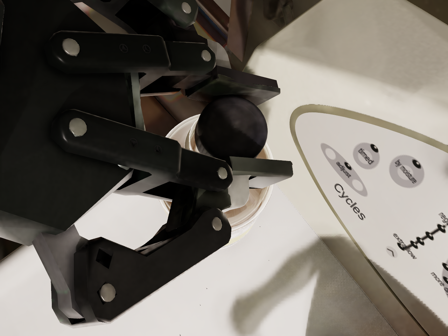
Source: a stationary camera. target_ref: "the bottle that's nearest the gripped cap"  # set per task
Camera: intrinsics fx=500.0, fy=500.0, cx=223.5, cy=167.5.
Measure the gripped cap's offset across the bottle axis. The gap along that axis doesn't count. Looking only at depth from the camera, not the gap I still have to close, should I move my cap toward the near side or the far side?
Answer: Toward the far side.
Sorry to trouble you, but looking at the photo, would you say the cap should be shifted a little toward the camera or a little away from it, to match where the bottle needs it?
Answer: away
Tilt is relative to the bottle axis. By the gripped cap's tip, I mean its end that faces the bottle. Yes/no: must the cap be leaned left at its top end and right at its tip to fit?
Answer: yes
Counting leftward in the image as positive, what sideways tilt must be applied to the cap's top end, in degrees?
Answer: 7°
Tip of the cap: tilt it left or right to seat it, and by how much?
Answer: Right by 7°
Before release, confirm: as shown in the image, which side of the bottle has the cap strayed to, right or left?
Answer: Right
